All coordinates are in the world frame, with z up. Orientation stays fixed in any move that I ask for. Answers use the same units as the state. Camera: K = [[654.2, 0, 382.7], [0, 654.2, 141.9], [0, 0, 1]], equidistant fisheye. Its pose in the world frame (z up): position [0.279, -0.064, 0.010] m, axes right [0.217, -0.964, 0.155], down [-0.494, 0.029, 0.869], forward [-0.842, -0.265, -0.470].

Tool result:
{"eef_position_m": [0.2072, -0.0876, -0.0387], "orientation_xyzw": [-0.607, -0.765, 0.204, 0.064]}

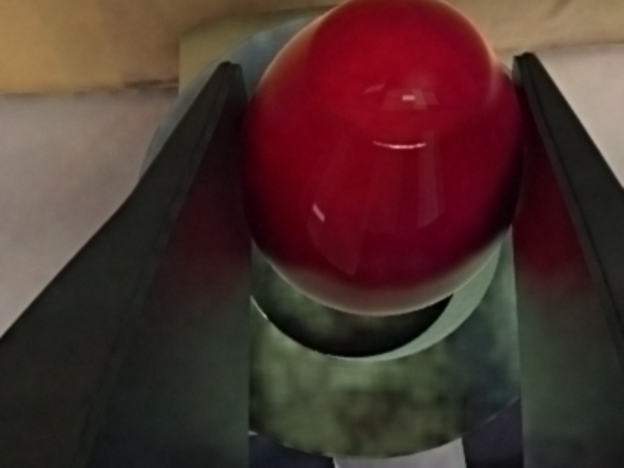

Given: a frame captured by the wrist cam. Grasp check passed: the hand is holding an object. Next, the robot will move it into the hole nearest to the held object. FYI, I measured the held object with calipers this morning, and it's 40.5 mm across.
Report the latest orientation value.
[-0.607, -0.765, 0.204, 0.064]
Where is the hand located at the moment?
[0.2072, -0.0876, -0.0387]
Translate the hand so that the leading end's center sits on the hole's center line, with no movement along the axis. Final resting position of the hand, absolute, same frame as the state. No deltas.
[0.2062, -0.0865, -0.0347]
